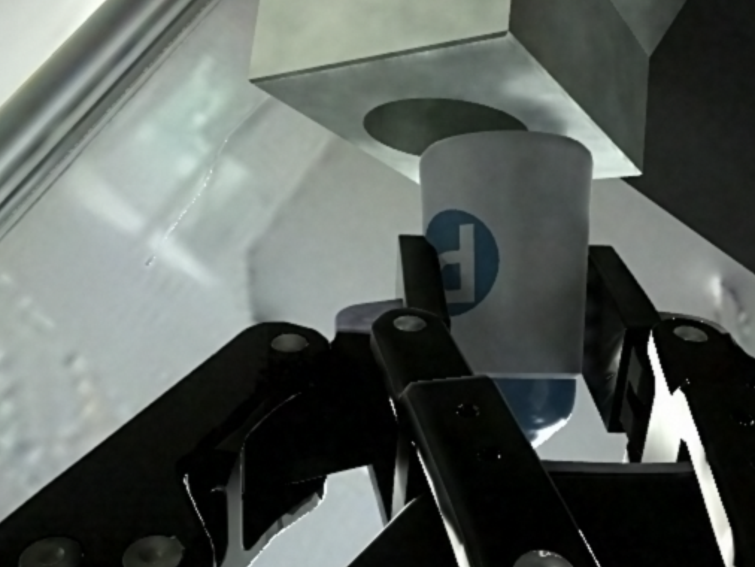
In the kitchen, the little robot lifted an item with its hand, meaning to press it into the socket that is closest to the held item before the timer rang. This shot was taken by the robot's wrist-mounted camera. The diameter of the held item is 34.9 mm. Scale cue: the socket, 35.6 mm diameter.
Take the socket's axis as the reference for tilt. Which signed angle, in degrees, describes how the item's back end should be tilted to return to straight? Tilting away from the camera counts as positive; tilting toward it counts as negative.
-5°

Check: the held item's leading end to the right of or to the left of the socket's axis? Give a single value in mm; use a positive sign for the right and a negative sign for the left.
13

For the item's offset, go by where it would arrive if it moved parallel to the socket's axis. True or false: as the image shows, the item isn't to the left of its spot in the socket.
True

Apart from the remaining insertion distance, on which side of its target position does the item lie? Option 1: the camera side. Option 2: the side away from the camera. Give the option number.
1

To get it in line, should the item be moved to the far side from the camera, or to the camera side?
To the far side from the camera, 7 mm.

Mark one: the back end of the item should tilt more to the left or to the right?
left

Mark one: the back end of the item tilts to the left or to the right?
right

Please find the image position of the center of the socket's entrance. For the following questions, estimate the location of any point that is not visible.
[446, 132]

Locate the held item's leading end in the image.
[505, 150]

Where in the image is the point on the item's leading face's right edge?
[589, 150]

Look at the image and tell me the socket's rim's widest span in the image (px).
167

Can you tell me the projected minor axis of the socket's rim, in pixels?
61

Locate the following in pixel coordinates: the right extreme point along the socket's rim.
[529, 139]

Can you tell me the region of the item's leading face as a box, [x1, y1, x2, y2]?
[421, 126, 590, 170]

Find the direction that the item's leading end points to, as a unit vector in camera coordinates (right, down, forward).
[0.01, -1.00, 0.09]

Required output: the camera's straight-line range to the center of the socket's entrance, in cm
18.3 cm

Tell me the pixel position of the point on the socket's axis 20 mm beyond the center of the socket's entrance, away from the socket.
[436, 222]

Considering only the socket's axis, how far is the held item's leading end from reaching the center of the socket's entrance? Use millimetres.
6 mm

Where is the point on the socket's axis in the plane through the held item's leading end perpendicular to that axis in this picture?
[443, 157]

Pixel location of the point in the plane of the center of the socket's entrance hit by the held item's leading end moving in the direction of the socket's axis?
[507, 124]
